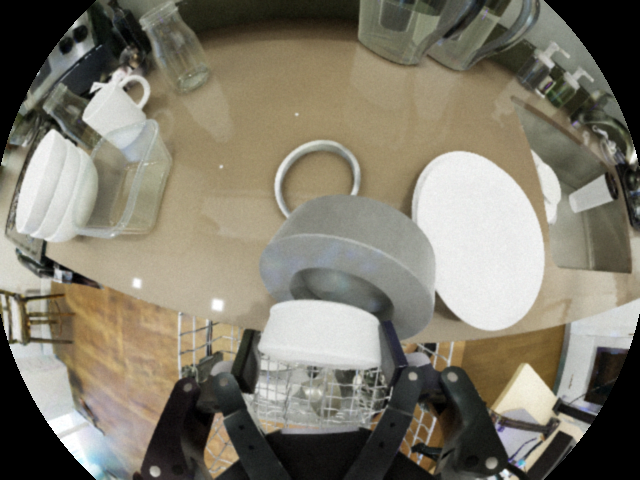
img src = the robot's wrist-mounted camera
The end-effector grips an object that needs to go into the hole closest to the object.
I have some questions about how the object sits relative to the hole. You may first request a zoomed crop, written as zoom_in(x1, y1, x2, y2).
zoom_in(240, 210, 440, 410)
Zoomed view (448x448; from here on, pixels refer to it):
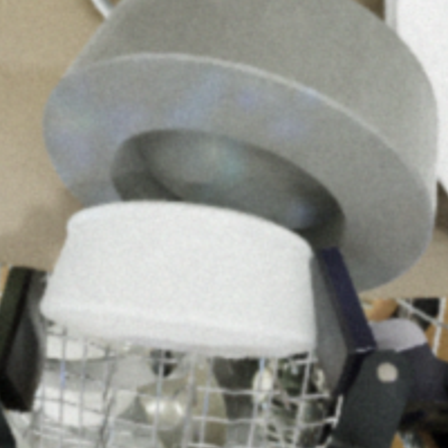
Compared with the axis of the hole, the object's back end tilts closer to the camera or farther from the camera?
farther
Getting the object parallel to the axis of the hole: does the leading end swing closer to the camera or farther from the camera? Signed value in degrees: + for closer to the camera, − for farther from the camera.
-7
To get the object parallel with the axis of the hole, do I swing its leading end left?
no
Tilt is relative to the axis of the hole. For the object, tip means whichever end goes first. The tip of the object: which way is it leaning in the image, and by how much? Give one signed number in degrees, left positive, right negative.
14°
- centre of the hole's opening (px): [223, 212]
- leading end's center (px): [189, 242]
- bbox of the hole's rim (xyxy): [109, 128, 346, 270]
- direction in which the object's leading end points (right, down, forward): [0.13, -0.79, 0.59]
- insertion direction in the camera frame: [0.35, -0.66, 0.66]
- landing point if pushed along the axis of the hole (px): [204, 205]
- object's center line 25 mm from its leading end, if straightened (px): [156, 321]
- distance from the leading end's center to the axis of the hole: 5.7 mm
